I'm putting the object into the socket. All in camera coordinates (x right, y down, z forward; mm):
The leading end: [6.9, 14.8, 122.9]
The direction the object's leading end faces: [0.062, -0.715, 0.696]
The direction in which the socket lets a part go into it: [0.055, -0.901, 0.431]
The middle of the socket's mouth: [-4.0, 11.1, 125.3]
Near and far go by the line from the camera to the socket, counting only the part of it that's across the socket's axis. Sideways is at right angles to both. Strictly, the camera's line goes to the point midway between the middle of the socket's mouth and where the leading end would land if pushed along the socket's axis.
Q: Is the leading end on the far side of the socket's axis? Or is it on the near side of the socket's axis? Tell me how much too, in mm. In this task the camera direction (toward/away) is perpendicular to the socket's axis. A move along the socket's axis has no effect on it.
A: near side, 1 mm
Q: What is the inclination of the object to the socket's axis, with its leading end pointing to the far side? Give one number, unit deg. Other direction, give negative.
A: +19
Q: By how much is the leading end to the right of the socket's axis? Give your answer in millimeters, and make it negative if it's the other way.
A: +11
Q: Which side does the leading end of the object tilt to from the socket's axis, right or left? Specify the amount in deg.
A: right, 1°
